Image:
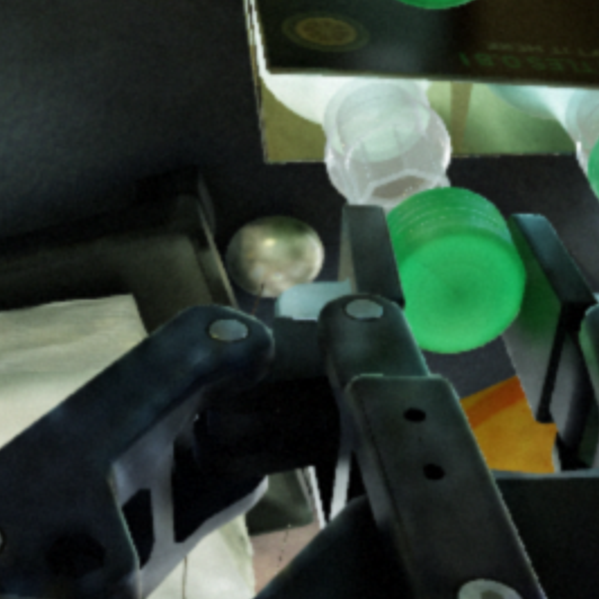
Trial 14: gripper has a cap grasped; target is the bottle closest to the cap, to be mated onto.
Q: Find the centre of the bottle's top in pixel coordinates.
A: [406, 211]
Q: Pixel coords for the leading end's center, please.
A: [440, 246]
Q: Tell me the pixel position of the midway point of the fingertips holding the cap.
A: [439, 255]
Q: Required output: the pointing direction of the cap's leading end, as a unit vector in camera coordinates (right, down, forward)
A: [-0.01, -0.44, 0.90]
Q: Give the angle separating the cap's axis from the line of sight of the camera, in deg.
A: 29°
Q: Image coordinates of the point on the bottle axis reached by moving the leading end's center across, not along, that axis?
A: [412, 232]
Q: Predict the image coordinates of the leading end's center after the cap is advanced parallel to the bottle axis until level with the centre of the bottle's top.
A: [433, 225]
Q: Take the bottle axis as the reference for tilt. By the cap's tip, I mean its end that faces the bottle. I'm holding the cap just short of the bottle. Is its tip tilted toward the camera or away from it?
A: Away from the camera.
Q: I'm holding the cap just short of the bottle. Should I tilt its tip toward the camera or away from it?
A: Toward the camera.
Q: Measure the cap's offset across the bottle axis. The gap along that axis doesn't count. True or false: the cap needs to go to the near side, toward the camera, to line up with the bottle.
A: True
